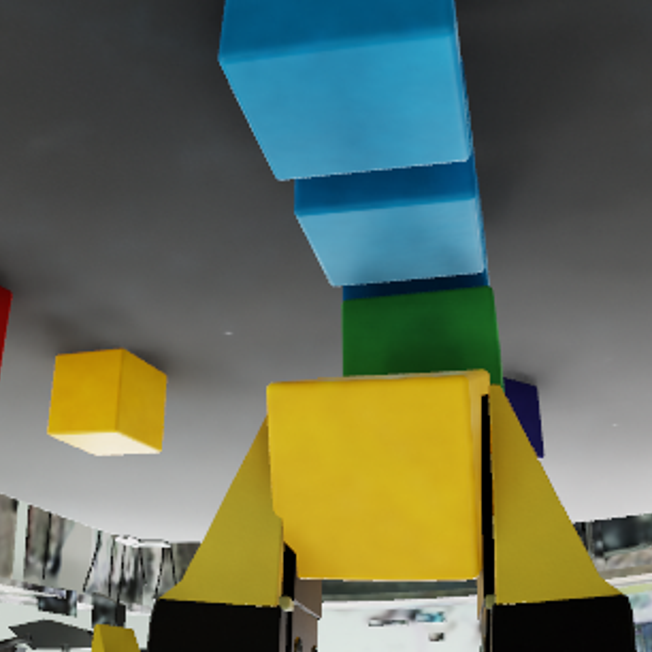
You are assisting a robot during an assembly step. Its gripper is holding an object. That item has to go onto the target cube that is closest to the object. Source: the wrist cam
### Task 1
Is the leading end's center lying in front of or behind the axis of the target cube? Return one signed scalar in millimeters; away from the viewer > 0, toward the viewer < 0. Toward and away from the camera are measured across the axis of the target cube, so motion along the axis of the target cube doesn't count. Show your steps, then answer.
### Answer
Leading end at [385, 376], target cube at [396, 246]
Gap along the axis ≈ 24.8 mm
Pushed straight on, it lands at [381, 239]
Its miss has a component of 8.3 px toward the viewer
Scale that way ≈ 2.64 px/mm
Offset = 8.3 / 2.64 = 3.1 mm
Answer: -3.1
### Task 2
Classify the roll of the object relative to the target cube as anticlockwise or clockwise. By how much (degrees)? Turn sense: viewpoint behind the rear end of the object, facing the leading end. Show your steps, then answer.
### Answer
Across its leading end, its midline runs from [296, 379] to [479, 371]
Matched to the target cube, that would run from [294, 380] to [480, 371]
So it's rolled about 5° anticlockwise
Answer: 5° anticlockwise
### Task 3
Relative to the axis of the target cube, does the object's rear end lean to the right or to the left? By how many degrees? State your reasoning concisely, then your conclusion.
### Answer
Leading end at [385, 376]
20 mm back along its center line: [392, 499]
If it were straight, that would be at [390, 499]
The difference has a component of 1.9 px to the right
At about 6.46 px/mm, that's 1.9 / 6.46 = 0.3 mm
Its rear end leans asin(0.3 / 20) = 1° that way, so its leading end points to the left
Answer: 1° right
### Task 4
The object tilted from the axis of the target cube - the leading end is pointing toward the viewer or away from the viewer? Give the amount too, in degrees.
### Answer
20° toward
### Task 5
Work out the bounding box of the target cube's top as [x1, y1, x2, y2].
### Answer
[291, 194, 486, 289]
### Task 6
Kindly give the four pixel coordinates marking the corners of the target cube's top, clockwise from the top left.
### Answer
[291, 213], [477, 194], [486, 274], [330, 289]
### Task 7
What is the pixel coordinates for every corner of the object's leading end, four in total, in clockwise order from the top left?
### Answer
[263, 382], [323, 377], [489, 368], [467, 374]
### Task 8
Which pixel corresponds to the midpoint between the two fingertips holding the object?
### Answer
[390, 417]
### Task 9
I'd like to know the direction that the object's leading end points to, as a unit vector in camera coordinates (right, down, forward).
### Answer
[-0.06, -0.97, 0.23]
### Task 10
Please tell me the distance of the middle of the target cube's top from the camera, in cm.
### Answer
14.8 cm
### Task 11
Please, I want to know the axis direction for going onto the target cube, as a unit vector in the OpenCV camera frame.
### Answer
[-0.05, -0.84, 0.54]
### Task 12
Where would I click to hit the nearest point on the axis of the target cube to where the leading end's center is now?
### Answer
[402, 381]
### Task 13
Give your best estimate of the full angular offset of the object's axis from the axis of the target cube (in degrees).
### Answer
20
